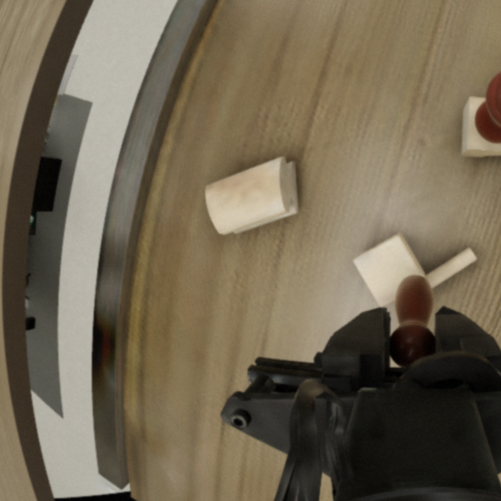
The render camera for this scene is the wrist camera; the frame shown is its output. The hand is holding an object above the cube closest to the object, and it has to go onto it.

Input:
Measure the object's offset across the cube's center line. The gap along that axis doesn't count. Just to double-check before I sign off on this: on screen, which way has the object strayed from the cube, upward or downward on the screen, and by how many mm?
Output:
Downward, 8.7 mm
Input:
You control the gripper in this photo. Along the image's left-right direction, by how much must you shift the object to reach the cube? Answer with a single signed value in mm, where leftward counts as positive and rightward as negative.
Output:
+13.6 mm
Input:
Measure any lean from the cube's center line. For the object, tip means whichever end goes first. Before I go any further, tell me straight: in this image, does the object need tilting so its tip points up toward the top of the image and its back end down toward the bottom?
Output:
No
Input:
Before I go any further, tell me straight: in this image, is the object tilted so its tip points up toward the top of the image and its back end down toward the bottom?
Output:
Yes
